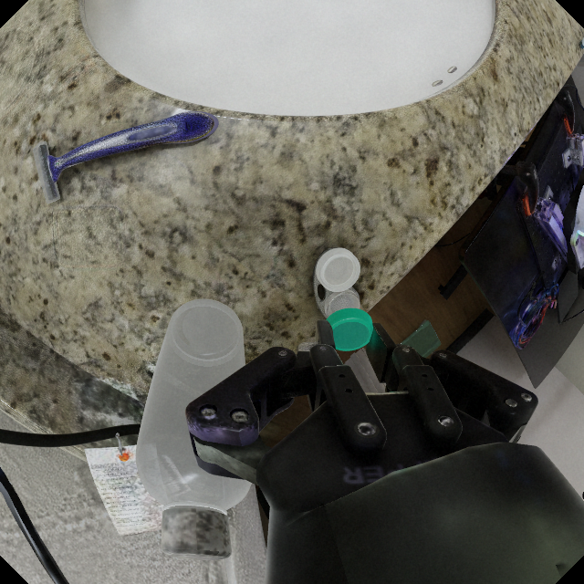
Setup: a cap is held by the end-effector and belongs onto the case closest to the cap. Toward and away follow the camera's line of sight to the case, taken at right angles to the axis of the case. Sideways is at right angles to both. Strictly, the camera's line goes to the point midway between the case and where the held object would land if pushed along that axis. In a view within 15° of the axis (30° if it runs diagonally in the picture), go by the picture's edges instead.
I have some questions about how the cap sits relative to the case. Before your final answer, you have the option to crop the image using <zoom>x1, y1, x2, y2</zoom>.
<zoom>280, 260, 390, 370</zoom>
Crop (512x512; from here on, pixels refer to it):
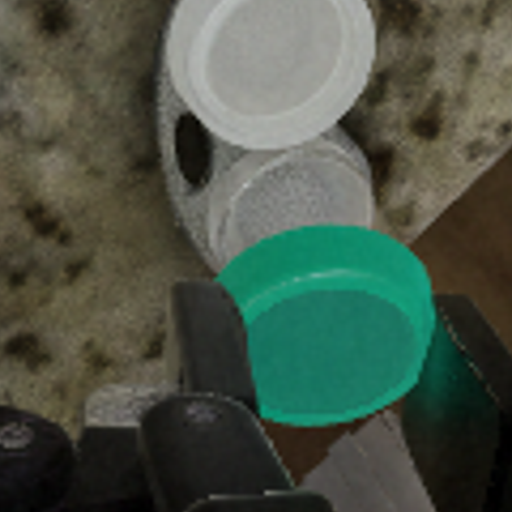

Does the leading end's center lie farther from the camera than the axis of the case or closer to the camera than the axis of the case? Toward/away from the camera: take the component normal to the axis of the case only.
closer

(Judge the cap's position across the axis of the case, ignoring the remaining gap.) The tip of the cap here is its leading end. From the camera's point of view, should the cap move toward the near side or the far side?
Toward the far side.

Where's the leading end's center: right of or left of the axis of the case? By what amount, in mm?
left, 4.4 mm

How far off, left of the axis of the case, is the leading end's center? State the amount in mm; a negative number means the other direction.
4.4

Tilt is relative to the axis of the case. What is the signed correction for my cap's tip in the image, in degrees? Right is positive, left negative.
-17°

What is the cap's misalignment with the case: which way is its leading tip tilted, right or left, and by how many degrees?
Right, 17 degrees

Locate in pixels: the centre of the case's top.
(297, 226)

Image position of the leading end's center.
(317, 309)

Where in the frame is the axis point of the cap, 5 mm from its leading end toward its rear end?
(322, 335)

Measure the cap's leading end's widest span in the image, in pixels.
229 px

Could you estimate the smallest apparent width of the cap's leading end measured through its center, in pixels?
160 px

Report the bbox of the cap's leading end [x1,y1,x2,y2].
[203, 222, 430, 385]

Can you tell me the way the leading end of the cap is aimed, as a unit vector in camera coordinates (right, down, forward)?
[0.04, -0.62, 0.79]

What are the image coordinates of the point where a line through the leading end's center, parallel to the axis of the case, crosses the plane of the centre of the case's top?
(236, 184)

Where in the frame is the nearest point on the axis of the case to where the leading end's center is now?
(383, 350)
